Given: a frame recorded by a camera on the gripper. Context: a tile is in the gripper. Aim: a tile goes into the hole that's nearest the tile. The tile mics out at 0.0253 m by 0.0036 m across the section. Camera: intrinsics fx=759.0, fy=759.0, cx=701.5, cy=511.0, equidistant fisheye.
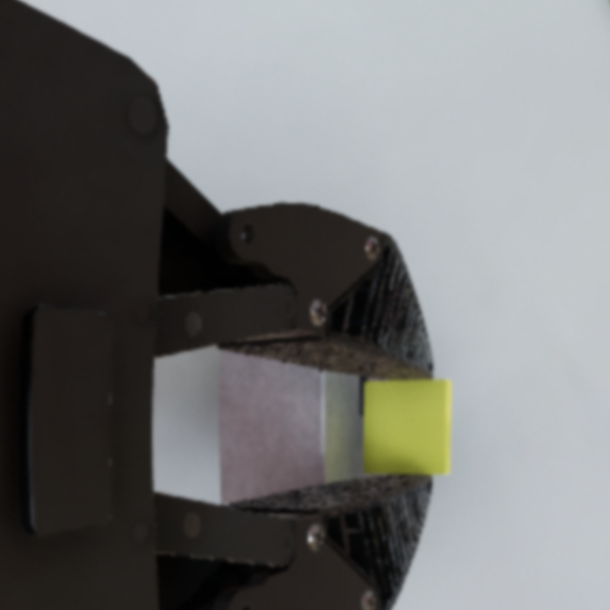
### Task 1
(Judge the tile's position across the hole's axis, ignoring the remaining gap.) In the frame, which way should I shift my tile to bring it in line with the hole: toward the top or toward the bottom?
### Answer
top

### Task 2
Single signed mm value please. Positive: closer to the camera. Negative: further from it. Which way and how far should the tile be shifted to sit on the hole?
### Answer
-6

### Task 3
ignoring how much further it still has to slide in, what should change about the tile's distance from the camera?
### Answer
make it farther
